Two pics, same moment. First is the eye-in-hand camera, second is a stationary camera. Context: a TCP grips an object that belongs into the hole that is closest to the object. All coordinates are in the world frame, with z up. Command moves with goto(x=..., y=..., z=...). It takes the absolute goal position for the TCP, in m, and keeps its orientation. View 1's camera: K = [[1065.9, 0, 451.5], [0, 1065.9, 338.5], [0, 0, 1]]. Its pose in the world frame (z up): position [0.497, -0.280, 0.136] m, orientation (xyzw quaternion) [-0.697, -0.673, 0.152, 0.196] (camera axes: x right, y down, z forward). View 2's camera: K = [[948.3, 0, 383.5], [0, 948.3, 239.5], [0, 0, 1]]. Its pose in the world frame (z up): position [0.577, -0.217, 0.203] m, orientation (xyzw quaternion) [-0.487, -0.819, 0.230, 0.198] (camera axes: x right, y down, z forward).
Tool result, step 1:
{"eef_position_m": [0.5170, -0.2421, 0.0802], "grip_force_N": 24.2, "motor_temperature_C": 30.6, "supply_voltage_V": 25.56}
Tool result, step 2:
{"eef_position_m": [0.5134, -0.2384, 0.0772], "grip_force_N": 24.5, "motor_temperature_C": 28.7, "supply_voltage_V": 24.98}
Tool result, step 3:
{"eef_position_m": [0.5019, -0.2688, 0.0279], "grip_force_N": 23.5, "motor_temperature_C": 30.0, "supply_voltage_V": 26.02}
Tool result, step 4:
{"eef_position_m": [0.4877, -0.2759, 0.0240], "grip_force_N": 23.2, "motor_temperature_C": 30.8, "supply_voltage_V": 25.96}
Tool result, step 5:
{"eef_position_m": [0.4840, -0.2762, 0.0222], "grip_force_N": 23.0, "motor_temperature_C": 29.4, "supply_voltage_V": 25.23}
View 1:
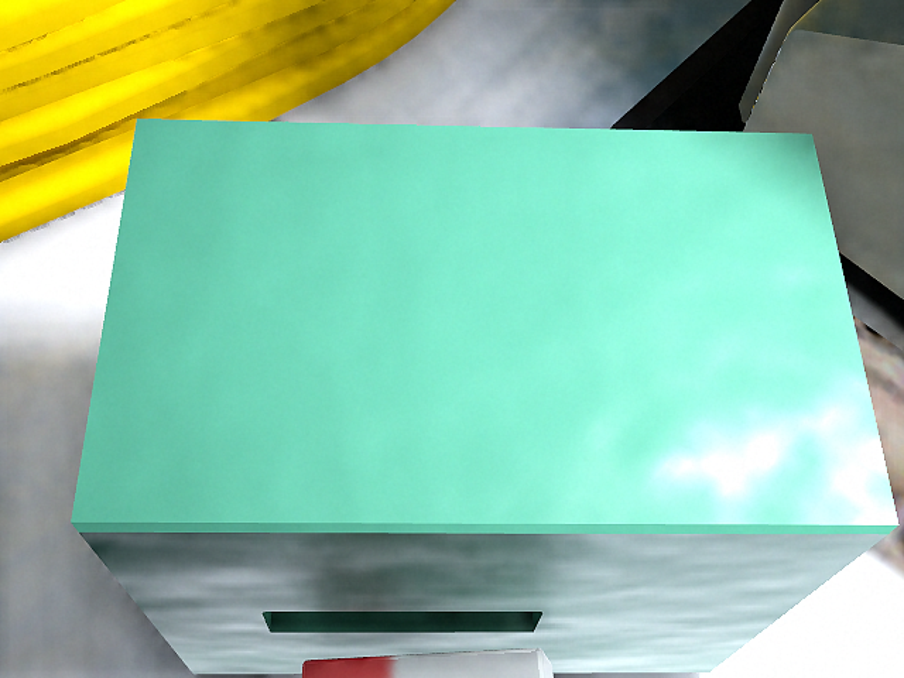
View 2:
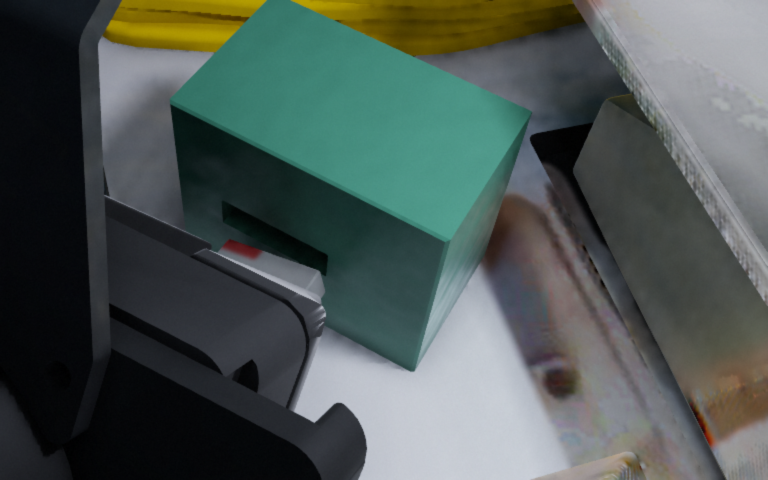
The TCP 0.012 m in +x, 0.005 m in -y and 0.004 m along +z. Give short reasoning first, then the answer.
Now at [0.4840, -0.2762, 0.0222]
Move by [0.0120, -0.0050, 0.0040]
x: 0.4840 + 0.0120 = 0.4960
y: -0.2762 - 0.0050 = -0.2812
z: 0.0222 + 0.0040 = 0.0262
Answer: goto(x=0.4960, y=-0.2812, z=0.0262)

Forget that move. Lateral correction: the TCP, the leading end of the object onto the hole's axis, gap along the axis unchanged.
goto(x=0.4839, y=-0.2788, z=0.0270)
